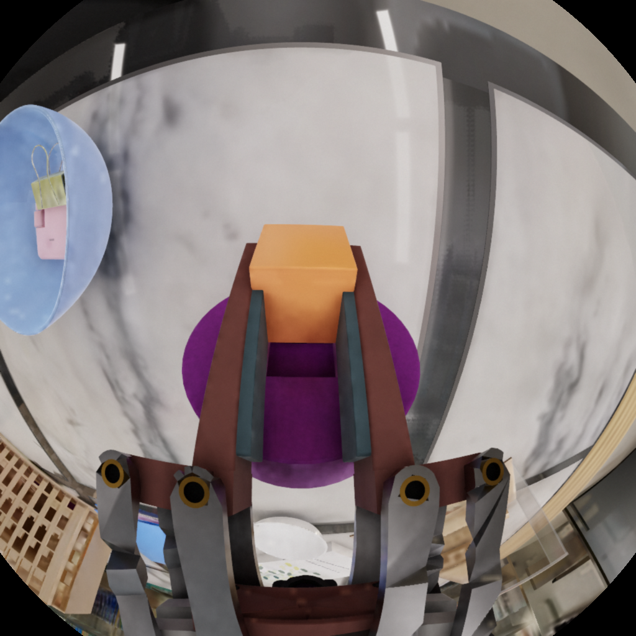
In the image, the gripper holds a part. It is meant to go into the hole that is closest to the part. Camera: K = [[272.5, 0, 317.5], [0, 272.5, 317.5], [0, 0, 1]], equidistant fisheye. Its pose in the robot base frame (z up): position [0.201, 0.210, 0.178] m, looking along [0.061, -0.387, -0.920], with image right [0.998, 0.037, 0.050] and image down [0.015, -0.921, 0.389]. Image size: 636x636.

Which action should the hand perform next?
It's lined up and straight, so slide it straight in.

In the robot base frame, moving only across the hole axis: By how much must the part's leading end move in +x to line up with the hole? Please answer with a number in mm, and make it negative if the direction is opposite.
-0.1

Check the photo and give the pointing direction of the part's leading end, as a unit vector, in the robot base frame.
[0.00, -0.95, -0.31]

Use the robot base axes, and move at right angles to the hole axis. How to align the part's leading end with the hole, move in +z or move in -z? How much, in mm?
+z, 0.1 mm

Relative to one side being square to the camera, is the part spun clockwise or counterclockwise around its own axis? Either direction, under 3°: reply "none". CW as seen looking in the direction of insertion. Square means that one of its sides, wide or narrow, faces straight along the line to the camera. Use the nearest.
none
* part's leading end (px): [301, 313]
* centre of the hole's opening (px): [301, 344]
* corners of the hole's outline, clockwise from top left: [267, 317], [335, 318], [342, 377], [259, 376]
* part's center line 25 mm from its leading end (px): [303, 248]
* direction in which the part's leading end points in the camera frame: [-0.05, 0.76, 0.65]
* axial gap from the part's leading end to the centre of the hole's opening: 15.9 mm
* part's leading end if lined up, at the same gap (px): [301, 313]
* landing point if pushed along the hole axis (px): [301, 344]
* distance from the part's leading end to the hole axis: 0.1 mm
